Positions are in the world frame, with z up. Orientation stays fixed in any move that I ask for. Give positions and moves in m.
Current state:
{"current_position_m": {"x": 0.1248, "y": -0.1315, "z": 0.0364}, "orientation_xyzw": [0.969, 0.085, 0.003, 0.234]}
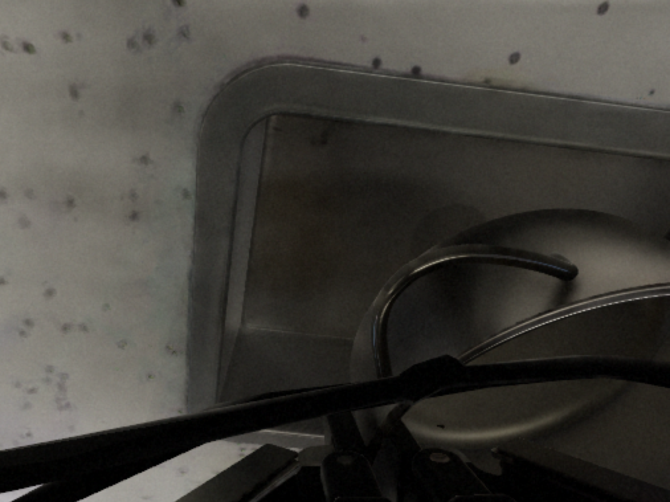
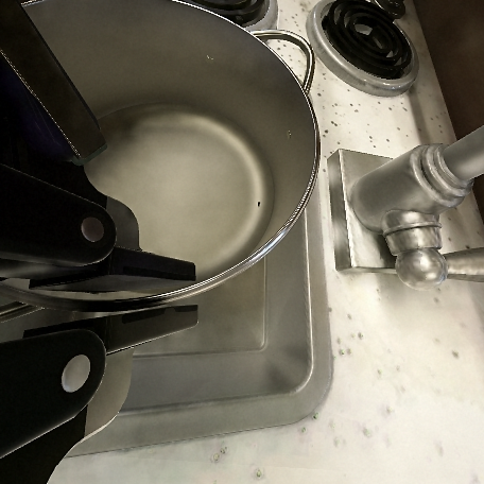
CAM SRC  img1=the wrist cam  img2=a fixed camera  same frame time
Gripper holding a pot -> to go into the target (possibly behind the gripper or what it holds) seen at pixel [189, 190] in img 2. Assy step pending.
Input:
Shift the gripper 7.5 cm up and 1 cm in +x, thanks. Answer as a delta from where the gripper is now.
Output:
{"x": 0.0100, "y": 0.0000, "z": 0.0750}
